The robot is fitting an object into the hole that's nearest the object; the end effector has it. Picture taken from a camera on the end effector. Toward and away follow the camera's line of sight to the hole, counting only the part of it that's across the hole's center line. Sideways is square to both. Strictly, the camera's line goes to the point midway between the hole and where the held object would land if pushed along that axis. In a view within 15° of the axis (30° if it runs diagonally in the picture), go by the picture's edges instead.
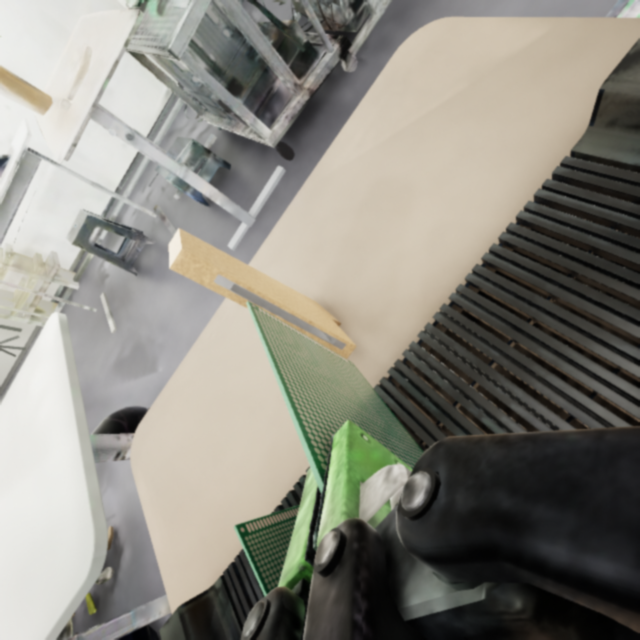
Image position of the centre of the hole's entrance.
(289, 317)

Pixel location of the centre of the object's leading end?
(305, 336)

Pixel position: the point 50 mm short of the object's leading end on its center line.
(339, 388)

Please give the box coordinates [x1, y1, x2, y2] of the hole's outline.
[230, 283, 336, 344]

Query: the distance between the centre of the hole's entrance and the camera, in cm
20.5 cm

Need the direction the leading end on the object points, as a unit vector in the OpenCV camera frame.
[-0.34, -0.42, 0.84]

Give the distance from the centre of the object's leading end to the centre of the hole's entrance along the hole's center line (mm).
23 mm

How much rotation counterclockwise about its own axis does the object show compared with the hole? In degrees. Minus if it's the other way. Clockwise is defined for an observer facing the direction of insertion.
-2

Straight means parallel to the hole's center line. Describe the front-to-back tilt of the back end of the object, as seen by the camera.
Leaning toward the camera

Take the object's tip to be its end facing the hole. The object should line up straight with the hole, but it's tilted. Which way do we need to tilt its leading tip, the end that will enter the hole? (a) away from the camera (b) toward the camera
b

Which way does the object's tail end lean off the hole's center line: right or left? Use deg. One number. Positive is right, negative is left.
-1

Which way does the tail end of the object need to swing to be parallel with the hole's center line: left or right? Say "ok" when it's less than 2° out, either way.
ok

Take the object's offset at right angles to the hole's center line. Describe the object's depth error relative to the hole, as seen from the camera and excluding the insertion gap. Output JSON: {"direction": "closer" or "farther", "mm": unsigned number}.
{"direction": "farther", "mm": 2}

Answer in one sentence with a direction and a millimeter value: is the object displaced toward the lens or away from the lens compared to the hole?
It is displaced 2 mm away from the lens.
